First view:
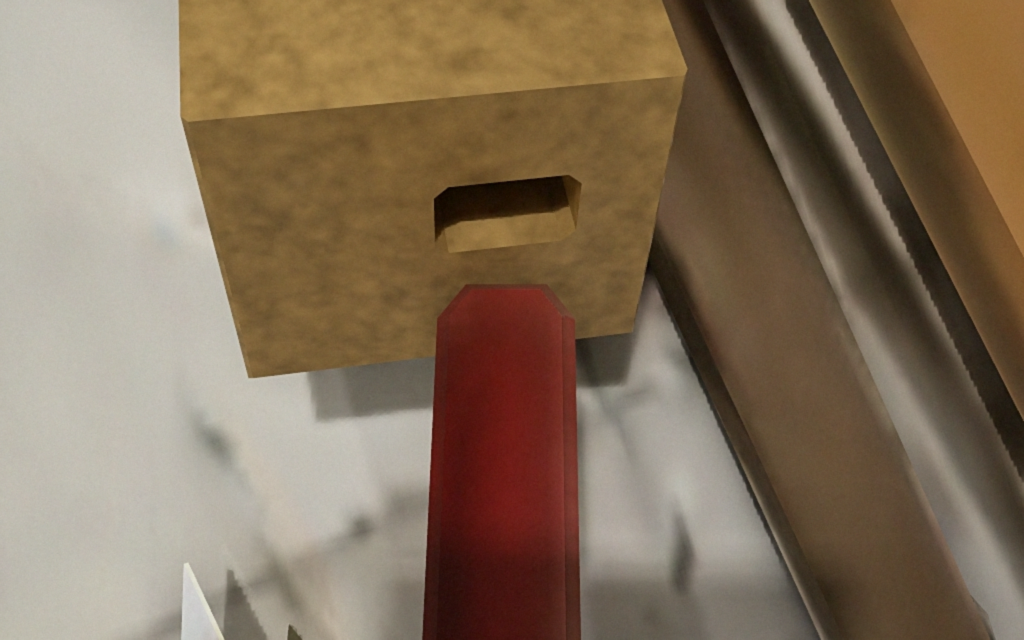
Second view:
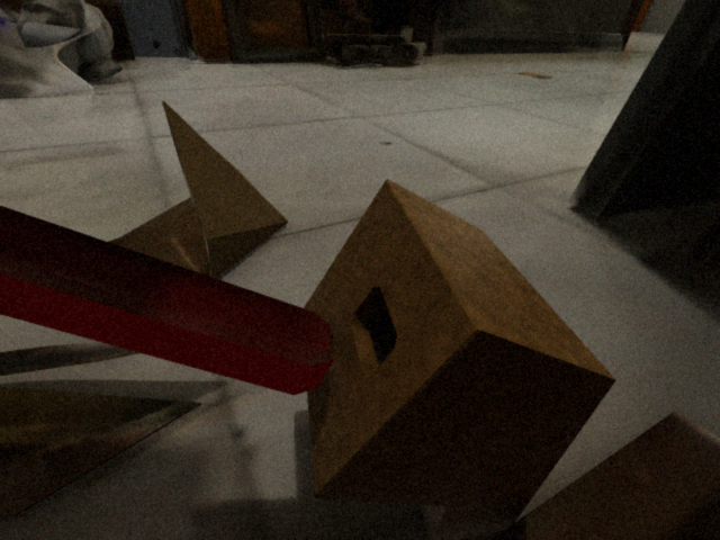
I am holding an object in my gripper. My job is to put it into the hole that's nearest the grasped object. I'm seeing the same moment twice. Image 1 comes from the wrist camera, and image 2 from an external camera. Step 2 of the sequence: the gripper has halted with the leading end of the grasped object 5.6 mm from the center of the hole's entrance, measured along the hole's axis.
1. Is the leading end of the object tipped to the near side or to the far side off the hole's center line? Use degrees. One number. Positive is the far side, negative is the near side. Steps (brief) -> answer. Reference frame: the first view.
If it were straight, the object would be seen about 54° from end-on
It's seen about 59° from end-on
Its back end leans 59 - 54 = 5° to the far side, so its leading end points to the near side
=> -5
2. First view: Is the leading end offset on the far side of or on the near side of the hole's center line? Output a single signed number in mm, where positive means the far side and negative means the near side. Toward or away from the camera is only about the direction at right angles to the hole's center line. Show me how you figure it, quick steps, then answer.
The first view: leading end at [507, 300], hole at [507, 214]
The second view: leading end at [325, 358], hole at [371, 329]
Let g be the gap along the axis, d the offset away from the first view's camera, and s the offset to the right in the first view
s ≈ -2.7 mm
In the first view it looks 13.0 mm out along the axis: 0.77 g + 0.64 d + 0.01 s = 13.0
In the second view it looks 10.8 mm across the axis (down is positive): 0.88 d + 0.47 s = 10.8
Solving: g = 5.5 mm, d = 13.7 mm
=> +13.7
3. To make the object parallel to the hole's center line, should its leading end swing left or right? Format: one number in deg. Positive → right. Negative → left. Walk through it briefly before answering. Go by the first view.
Leading end at [507, 300]
30 mm back along its center line: [503, 480]
If it were straight, that would be at [543, 468]
The difference has a component of 41.9 px left
At about 7.0 px/mm, that's 41.9 / 7.0 = 6.0 mm
Its back end leans asin(6.0 / 30) = 12° that way, so its leading end points right
=> -12
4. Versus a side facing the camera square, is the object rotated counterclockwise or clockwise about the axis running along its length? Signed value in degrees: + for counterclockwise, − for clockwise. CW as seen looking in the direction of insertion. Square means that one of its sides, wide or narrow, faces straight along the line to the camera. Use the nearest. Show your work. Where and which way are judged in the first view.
Across its leading end, its midline runs from [461, 300] to [553, 301]
Square to the camera, that would run from [461, 299] to [553, 301]
So it's rolled about 2° counterclockwise
=> +2
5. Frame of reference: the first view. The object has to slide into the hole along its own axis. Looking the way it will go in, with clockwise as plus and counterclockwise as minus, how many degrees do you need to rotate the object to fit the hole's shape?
+4°
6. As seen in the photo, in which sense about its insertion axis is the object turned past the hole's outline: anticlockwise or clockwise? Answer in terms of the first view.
anticlockwise
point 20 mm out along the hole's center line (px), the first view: [531, 322]
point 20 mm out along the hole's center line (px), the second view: [299, 306]
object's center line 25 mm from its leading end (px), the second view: [232, 328]
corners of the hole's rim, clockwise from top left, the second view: [377, 281], [399, 342], [364, 383], [349, 319]
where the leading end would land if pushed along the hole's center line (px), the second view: [344, 362]
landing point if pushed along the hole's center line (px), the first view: [501, 272]
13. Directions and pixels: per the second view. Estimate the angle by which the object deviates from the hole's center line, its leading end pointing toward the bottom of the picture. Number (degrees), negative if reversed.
+2
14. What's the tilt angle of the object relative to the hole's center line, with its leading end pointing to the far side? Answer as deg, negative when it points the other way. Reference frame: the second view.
-12
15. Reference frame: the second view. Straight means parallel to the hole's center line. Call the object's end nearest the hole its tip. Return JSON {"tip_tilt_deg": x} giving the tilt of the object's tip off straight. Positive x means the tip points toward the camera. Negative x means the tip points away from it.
{"tip_tilt_deg": 12}
